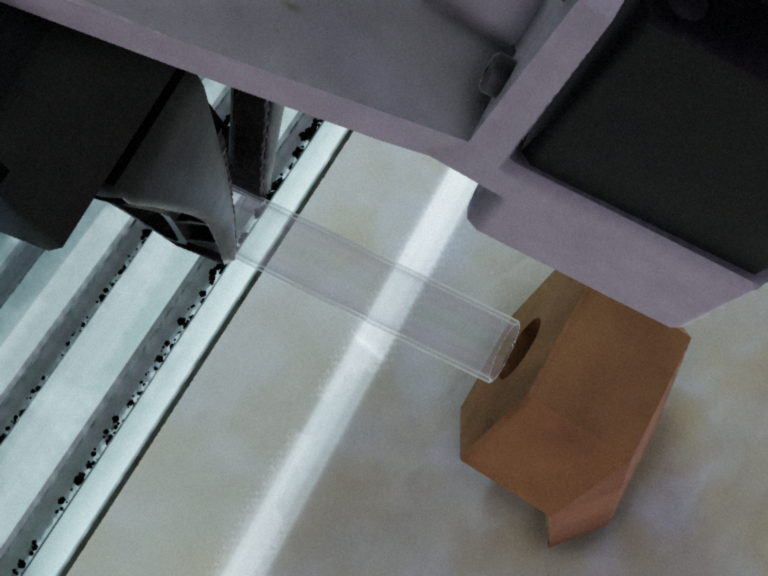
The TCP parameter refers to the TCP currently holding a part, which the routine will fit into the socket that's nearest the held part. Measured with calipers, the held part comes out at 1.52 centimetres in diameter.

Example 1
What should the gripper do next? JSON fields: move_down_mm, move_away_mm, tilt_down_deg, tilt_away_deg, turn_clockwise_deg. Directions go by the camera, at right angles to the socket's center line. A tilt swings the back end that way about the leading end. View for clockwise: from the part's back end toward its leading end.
{"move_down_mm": -2.5, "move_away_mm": 1.6, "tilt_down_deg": -7, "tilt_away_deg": -2, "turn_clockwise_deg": 0}
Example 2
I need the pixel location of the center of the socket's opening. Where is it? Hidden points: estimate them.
(519, 348)
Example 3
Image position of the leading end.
(504, 352)
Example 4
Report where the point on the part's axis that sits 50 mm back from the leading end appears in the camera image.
(299, 252)
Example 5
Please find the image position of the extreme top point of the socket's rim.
(539, 317)
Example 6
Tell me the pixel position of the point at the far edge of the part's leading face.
(499, 348)
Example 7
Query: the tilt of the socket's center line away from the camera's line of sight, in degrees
77 deg
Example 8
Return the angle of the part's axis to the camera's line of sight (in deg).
80 deg
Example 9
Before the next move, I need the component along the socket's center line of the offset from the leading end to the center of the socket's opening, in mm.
2.9 mm
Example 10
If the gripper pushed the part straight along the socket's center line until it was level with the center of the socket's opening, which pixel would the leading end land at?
(514, 358)
